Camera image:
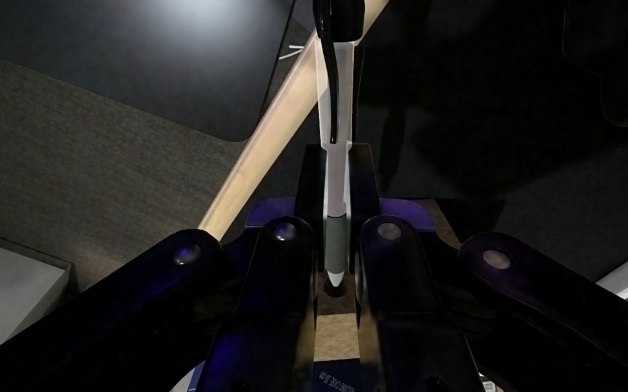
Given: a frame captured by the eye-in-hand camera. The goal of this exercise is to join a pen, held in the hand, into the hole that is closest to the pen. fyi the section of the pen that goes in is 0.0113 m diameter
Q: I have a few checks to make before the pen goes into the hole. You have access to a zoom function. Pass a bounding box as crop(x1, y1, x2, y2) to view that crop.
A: crop(290, 240, 390, 340)
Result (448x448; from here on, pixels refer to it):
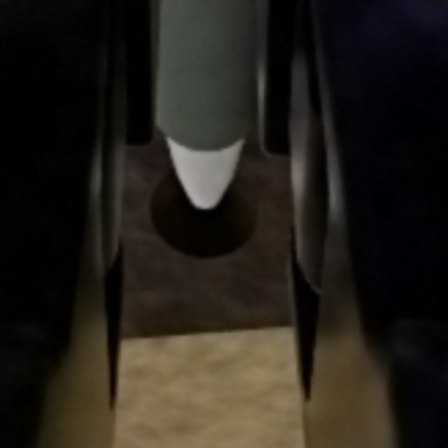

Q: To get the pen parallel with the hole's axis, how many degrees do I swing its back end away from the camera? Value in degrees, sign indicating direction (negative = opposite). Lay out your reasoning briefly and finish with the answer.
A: If it were straight, the pen would be seen about 34° from end-on
It's seen about 30° from end-on
Its back end leans 34 - 30 = 4° nearer to the camera, so its leading end points further from the camera
Answer: 4
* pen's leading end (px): [205, 194]
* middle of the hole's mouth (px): [204, 208]
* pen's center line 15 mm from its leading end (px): [205, 120]
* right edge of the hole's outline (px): [260, 210]
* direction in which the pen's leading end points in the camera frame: [0.05, 0.73, 0.68]
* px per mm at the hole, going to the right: 8.7
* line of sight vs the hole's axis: 34 deg
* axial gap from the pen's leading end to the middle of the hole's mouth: 2.4 mm
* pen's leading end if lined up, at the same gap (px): [204, 196]
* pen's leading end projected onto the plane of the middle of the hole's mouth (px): [204, 206]
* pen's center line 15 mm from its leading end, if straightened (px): [206, 111]
